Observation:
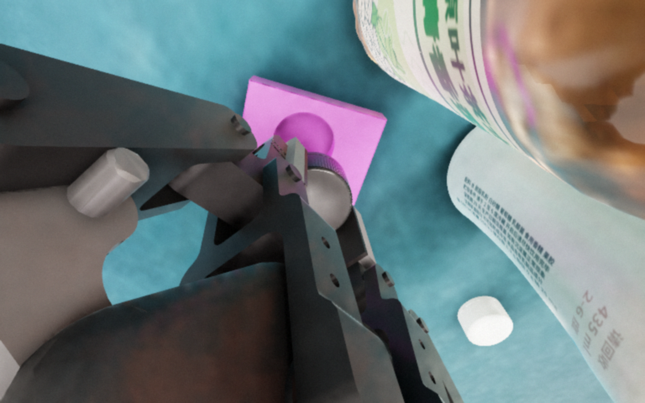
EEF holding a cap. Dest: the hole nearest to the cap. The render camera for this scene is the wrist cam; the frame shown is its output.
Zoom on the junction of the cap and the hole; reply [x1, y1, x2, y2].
[200, 80, 380, 260]
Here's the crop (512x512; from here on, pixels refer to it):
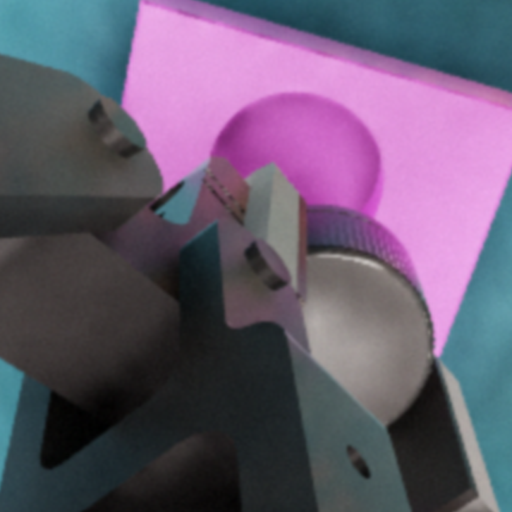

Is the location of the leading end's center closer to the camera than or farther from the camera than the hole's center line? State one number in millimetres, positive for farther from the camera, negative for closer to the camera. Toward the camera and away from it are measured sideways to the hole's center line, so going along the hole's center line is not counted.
6.3

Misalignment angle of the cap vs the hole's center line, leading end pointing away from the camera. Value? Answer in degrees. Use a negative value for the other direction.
2

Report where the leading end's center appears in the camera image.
[318, 301]

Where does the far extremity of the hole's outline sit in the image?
[296, 260]

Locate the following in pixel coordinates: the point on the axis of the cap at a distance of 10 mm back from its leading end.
[321, 330]

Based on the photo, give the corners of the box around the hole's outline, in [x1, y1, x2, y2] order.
[208, 91, 384, 260]

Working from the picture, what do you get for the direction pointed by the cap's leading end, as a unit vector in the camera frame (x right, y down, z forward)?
[-0.07, -0.45, 0.89]

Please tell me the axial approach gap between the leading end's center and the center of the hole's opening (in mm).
36.2

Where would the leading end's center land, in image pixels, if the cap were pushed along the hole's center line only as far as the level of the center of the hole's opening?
[316, 213]

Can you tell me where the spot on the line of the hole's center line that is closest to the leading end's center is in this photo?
[293, 261]
